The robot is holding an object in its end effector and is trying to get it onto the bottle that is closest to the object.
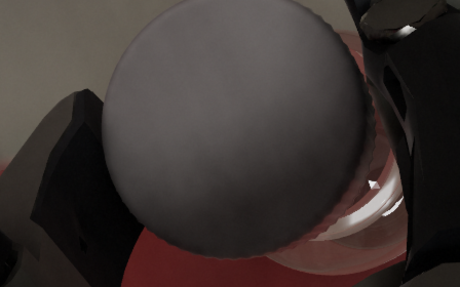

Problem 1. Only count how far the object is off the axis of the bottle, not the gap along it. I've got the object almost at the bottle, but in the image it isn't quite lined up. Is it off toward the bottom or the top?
bottom
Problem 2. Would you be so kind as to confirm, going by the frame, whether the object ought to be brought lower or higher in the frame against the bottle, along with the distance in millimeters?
Higher, 2.0 mm
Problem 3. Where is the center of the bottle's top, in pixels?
(309, 136)
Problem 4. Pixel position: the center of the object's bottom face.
(254, 130)
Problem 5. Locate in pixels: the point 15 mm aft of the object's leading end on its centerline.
(230, 119)
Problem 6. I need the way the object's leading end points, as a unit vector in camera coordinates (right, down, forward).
[0.20, 0.16, 0.97]
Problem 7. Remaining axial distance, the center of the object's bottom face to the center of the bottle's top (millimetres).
Hard to tell when looking along the axis: probably 16 to 31 mm. A side view would help.
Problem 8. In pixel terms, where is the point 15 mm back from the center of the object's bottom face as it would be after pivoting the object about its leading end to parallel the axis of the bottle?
(230, 118)
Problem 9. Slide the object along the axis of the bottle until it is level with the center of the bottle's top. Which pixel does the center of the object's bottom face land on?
(284, 146)
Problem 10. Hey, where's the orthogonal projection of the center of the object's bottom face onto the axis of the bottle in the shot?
(284, 118)
